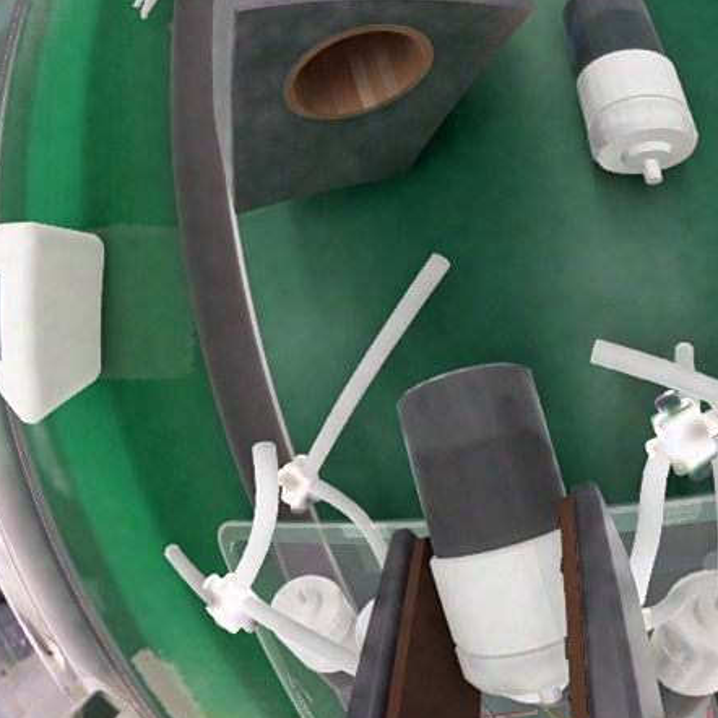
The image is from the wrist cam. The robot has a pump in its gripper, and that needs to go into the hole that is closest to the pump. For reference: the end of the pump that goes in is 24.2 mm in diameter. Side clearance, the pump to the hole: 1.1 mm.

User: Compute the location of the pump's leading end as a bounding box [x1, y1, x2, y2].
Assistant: [400, 355, 520, 397]
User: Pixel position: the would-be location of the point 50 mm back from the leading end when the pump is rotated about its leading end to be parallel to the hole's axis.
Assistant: [549, 604]
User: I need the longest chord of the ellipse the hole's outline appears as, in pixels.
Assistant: 138 px
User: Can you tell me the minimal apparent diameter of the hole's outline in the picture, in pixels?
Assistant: 73 px
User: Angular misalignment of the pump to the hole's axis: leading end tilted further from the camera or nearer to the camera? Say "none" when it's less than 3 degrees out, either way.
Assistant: further
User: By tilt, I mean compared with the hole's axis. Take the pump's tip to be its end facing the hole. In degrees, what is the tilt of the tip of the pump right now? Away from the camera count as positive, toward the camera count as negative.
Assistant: +18.0°
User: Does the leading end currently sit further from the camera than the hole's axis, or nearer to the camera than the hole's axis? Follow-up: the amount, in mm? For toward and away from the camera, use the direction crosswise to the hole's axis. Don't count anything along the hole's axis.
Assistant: further, 2 mm
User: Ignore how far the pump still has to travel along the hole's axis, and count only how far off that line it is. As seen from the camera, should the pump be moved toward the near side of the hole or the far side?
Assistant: near
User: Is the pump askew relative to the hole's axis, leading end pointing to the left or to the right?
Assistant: right
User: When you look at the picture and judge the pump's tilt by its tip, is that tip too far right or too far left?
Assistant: The tip is too far right.
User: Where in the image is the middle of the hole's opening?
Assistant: [359, 76]
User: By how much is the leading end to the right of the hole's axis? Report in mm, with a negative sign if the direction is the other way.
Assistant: -1
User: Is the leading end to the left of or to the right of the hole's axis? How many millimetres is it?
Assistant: left, 1 mm
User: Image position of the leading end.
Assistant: [460, 378]
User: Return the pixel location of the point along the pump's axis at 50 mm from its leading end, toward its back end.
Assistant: [535, 647]
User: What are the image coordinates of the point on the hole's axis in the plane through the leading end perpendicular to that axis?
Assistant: [465, 377]
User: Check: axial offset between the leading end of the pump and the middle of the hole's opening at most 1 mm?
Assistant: no
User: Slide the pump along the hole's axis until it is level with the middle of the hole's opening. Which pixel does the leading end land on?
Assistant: [357, 83]
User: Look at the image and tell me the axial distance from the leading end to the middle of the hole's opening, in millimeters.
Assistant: 63 mm
